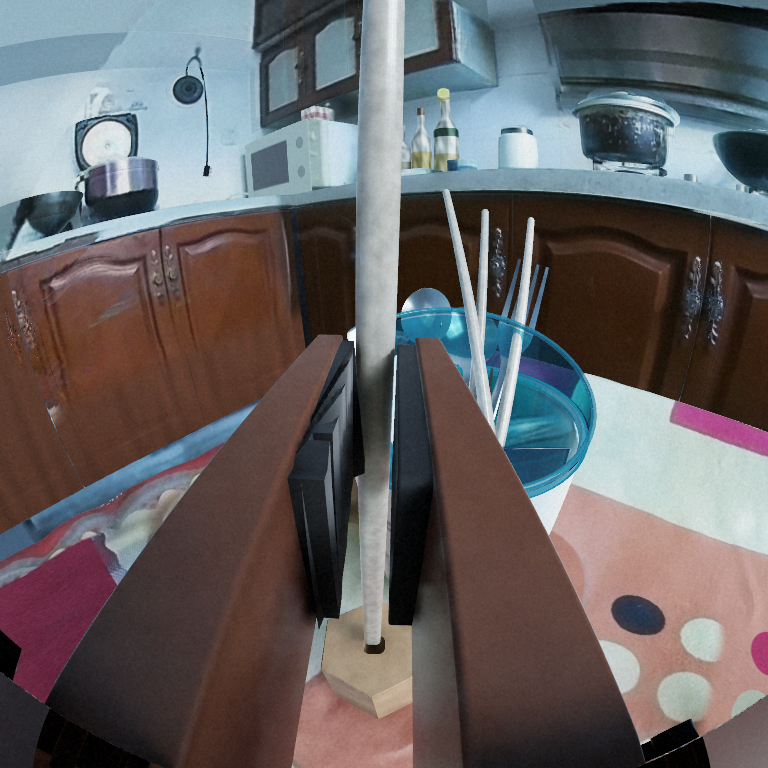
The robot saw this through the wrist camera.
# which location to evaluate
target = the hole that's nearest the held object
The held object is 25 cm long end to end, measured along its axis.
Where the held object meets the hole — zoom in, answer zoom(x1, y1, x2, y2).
zoom(330, 600, 430, 700)
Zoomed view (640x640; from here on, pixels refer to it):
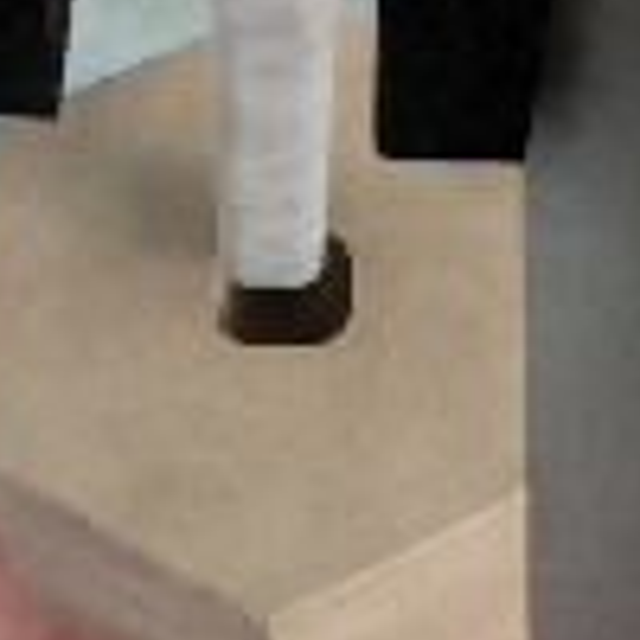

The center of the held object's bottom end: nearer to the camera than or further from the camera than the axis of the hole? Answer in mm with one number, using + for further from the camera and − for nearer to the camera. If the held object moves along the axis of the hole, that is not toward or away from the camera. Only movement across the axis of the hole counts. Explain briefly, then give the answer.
Lower end at (271, 245), hole at (282, 287)
Gap along the axis ≈ 5.6 mm
Pushed straight in, it lands at (277, 277)
Its miss has a component of 10.6 px further from the camera
Scale that way ≈ 12.35 px/mm
Offset = 10.6 / 12.35 = 0.9 mm
=> +0.9

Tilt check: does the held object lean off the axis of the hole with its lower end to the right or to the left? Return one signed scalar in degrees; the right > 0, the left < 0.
-3

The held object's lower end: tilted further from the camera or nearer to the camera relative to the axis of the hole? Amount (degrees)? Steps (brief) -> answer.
If it were straight, the held object would be seen about 26° from end-on
It's seen about 19° from end-on
Its top leans 26 - 19 = 7° nearer to the camera, so its lower end points further from the camera
=> Further, 7 deg
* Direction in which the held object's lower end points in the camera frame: [-0.03, 0.85, 0.52]
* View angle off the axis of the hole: 25 deg
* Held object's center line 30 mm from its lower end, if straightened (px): (233, 31)
